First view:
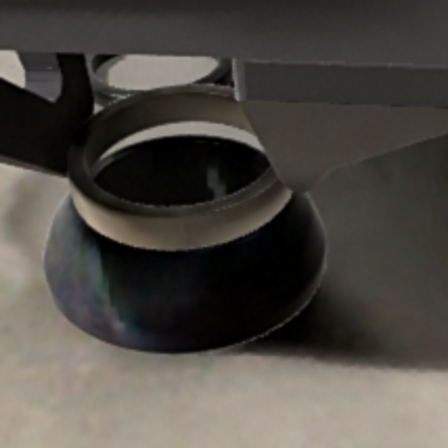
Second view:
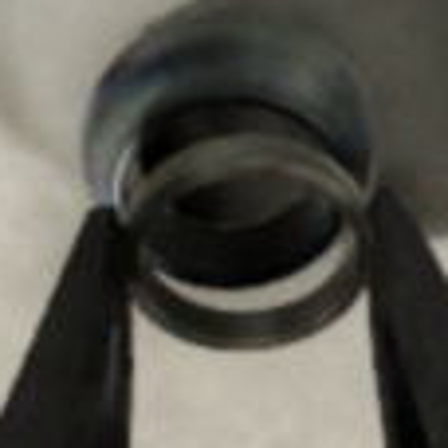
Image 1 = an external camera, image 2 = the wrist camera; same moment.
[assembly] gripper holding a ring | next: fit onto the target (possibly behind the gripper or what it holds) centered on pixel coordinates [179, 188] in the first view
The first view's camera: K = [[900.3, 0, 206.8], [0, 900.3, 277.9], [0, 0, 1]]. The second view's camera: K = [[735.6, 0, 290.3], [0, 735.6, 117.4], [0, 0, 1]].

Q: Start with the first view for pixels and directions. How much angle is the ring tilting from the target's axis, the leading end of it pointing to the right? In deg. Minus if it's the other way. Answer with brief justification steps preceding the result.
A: Leading end at (184, 176)
10 mm back along its center line: (177, 121)
If it were straight, that would be at (179, 119)
The difference has a component of 1.4 px to the left
At about 6.76 px/mm, that's 1.4 / 6.76 = 0.2 mm
Its tail end leans asin(0.2 / 10) = 1° that way, so its leading end points to the right
=> 1
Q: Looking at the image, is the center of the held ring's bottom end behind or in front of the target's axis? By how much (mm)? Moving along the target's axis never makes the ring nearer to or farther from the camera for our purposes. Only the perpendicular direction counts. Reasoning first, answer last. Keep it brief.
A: The first view: leading end at (184, 176), target at (179, 188)
The second view: leading end at (247, 236), target at (232, 198)
Let g be the gap along the axis, d the offset away from the first view's camera, and s the offset to the right in the first view
s ≈ 1.0 mm
In the first view it looks 1.7 mm out along the axis: 0.84 g + 0.55 d = 1.7
In the second view it looks 5.5 mm out along the axis: 0.55 g - 0.8 d - 0.24 s = 5.5
Solving: g = 4.6 mm, d = -4.0 mm
=> in front, 4.0 mm
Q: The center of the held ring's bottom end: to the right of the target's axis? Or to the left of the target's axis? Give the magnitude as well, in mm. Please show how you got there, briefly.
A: Leading end at (184, 176), target at (179, 188)
Gap along the axis ≈ 4.7 mm
Pushed straight on, it lands at (186, 201)
Its miss has a component of 6.1 px to the right
Scale that way ≈ 6.24 px/mm
Offset = 6.1 / 6.24 = 1.0 mm
=> right, 1.0 mm
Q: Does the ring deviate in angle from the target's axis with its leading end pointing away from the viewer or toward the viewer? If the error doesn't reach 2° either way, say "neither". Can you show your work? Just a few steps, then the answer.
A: If it were straight, the ring would be seen about 58° from end-on
It's seen about 54° from end-on
Its tail end leans 58 - 54 = 4° toward the viewer, so its leading end points away from the viewer
=> away
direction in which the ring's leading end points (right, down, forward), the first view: [0.08, 0.73, 0.68]
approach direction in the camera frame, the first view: [0.06, 0.77, 0.63]
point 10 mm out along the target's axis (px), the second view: (233, 239)
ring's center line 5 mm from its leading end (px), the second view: (249, 260)
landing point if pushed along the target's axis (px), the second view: (246, 217)
